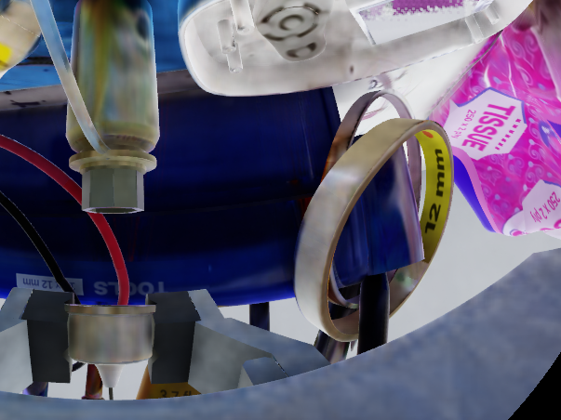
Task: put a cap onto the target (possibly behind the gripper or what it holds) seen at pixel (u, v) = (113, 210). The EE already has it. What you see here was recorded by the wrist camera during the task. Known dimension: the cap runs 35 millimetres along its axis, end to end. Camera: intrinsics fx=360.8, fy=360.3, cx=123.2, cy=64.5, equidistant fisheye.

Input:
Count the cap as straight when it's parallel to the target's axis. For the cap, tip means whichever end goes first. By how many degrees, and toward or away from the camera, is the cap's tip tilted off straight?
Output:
7.4 degrees, away from the camera.

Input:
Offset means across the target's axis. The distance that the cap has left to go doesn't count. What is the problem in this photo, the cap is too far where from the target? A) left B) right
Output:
A

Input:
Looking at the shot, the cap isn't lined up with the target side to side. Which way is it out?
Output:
Left

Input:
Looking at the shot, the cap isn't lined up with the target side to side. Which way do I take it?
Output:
Right
